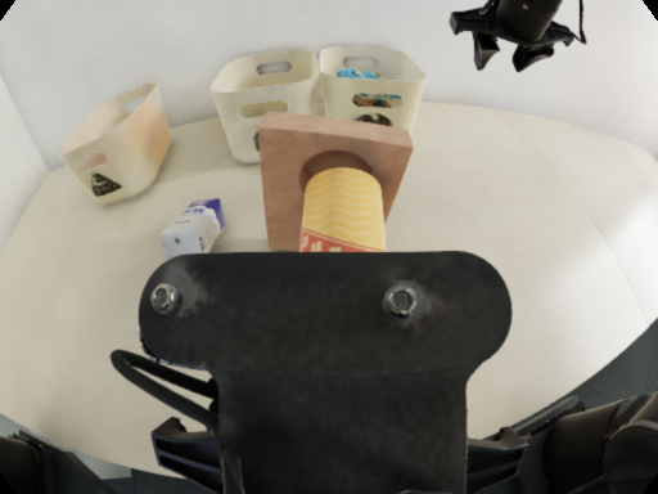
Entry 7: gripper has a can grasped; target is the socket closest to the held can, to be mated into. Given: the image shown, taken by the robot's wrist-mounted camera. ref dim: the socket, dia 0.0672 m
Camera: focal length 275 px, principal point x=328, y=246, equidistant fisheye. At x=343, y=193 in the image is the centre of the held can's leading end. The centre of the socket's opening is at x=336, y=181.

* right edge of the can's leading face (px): x=380, y=195
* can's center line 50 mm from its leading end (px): x=342, y=244
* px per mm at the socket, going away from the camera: 0.9
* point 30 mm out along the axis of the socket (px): x=335, y=205
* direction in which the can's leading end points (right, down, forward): [0.04, -0.89, 0.46]
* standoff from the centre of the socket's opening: 8.3 mm
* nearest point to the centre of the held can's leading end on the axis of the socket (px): x=336, y=187
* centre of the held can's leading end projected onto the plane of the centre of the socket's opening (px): x=343, y=187
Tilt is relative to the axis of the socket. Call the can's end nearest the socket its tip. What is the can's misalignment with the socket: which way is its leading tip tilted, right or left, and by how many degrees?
Left, 2 degrees
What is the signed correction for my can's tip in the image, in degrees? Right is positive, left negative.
2°
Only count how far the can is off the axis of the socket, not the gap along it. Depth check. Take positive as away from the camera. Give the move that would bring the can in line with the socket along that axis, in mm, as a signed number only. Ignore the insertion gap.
-6.4
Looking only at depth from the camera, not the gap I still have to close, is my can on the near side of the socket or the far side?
It's on the far side.
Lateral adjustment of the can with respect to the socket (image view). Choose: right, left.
Left
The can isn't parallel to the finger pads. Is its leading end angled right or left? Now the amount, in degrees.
0°
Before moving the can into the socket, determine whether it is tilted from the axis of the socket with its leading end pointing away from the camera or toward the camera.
toward
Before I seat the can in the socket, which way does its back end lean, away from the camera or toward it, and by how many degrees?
Away from the camera, by 9 degrees.
